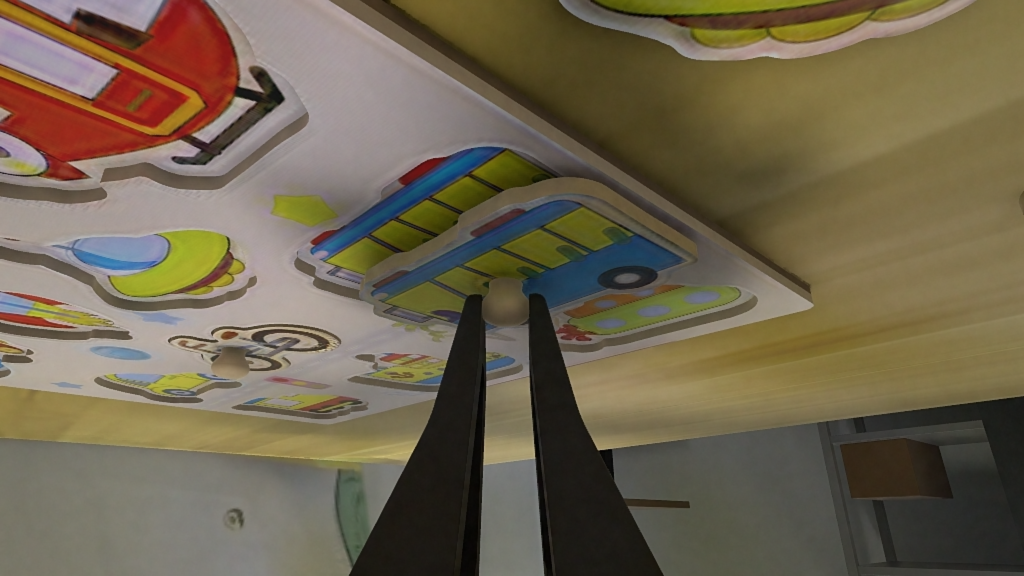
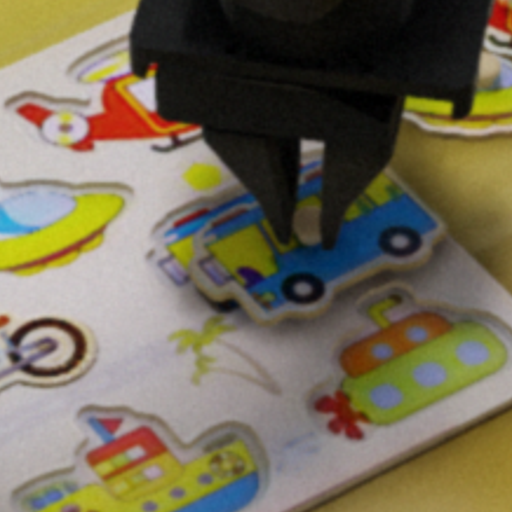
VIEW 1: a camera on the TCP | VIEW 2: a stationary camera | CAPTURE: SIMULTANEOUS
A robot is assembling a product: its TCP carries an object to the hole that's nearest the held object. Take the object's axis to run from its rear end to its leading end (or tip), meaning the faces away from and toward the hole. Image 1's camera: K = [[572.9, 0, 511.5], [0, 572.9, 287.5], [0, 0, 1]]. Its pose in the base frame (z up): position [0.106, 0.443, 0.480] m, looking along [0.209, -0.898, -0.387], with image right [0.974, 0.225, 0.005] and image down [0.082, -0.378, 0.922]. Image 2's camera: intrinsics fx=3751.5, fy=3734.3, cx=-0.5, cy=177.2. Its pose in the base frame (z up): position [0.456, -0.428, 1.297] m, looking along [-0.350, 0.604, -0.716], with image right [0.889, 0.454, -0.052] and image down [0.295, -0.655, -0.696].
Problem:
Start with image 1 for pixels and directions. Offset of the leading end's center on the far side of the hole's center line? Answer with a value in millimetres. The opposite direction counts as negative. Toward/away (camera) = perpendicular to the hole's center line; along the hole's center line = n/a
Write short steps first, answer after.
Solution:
Image 1: leading end at (507, 273), hole at (446, 255)
Image 2: leading end at (311, 246), hole at (270, 233)
Let g be the gap along the axis, d the offset away from image 1's camera, and s the offset to the right in image 1
s ≈ 14.5 mm
In image 1 it looks 3.7 mm out along the axis: 0.9 g + 0.44 d - 0.03 s = 3.7
In image 2 it looks -4.2 mm out along the axis: 0.69 g - 0.7 d - 0.19 s = -4.2
Solving: g = 2.4 mm, d = 4.4 mm
=> 4.4
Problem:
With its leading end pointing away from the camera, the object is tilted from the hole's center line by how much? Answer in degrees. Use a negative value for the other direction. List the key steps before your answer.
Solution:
Leading end at (507, 273)
10 mm back along its center line: (507, 312)
If it were straight, that would be at (508, 312)
The difference has a component of 0.1 px nearer to the camera
At about 1.51 px/mm, that's 0.1 / 1.51 = 0.1 mm
Its rear end leans asin(0.1 / 10) = 1° that way, so its leading end points further from the camera
=> 1
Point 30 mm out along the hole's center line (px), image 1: (441, 381)
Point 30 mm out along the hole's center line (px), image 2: (270, 167)
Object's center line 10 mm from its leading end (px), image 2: (311, 224)
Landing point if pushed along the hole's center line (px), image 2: (311, 251)
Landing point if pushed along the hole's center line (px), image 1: (507, 264)
